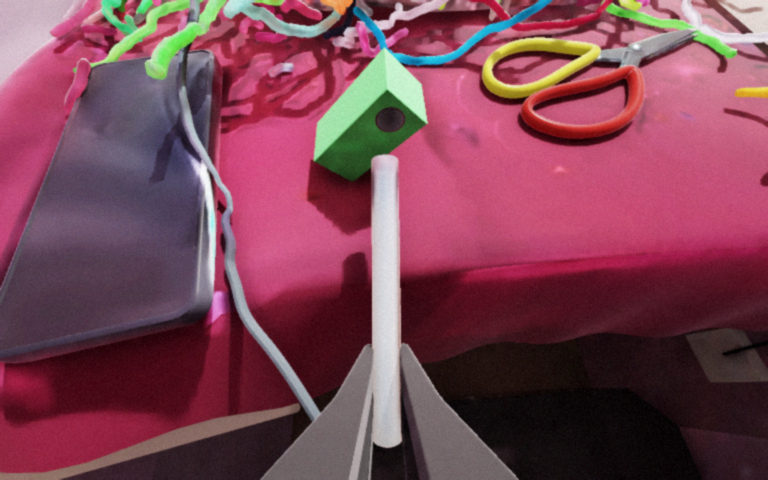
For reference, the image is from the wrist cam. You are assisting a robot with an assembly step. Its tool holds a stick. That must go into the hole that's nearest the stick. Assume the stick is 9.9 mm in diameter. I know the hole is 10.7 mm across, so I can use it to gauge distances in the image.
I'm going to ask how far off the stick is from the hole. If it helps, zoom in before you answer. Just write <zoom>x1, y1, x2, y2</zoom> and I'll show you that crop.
<zoom>270, 60, 480, 270</zoom>
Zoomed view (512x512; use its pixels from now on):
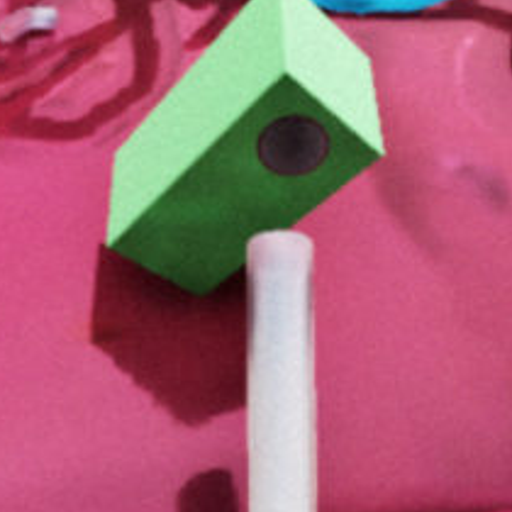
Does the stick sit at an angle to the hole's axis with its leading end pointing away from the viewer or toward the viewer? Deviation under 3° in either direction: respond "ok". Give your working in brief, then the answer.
If it were straight, the stick would be seen about 47° from end-on
It's seen about 68° from end-on
Its tail end leans 68 - 47 = 21° away from the viewer, so its leading end points toward the viewer
Answer: Toward
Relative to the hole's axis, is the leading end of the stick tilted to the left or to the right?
Right
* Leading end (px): (280, 244)
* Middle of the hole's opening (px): (293, 147)
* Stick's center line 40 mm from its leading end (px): (282, 505)
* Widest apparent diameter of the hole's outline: 64 px
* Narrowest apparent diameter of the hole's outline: 53 px
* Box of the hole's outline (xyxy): [261, 119, 324, 172]
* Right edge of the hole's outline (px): (325, 144)
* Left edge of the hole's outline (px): (261, 149)
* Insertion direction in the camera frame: [-0.04, -0.89, 0.46]
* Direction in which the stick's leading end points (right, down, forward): [-0.01, -0.99, 0.12]
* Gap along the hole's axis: 21.3 mm
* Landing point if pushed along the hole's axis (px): (274, 148)
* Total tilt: 21°
